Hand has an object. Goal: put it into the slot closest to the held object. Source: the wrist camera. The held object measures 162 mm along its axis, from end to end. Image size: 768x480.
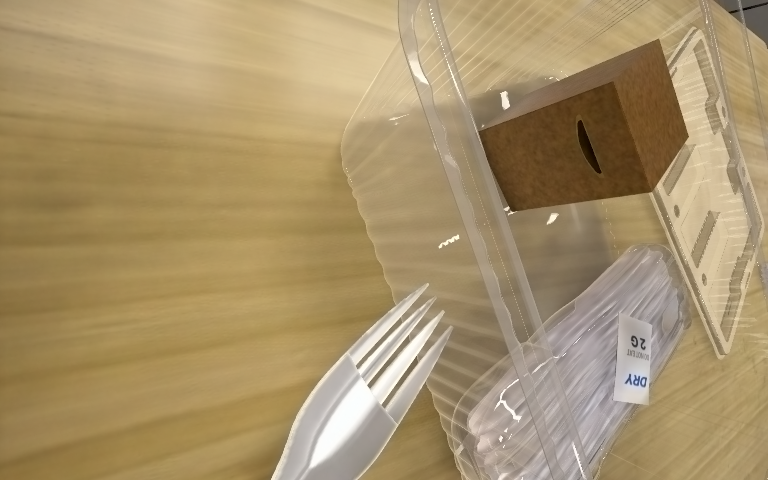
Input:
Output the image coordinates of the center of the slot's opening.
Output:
(586, 148)

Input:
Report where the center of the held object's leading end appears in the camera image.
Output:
(440, 304)

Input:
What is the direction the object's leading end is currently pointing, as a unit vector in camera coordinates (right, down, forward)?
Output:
[0.59, -0.53, 0.61]

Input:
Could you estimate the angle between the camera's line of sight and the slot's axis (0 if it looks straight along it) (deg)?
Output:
32

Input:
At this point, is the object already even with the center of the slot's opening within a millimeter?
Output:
No

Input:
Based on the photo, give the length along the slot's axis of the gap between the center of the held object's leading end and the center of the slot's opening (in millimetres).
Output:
112.6

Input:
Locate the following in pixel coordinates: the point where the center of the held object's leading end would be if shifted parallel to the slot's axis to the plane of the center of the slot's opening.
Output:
(587, 147)

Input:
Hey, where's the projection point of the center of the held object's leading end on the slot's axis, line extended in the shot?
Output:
(439, 304)

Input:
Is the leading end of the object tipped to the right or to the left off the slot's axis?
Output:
Left

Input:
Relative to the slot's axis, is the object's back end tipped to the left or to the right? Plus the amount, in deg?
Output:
3° right

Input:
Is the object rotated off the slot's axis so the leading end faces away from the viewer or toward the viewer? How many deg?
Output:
7° away
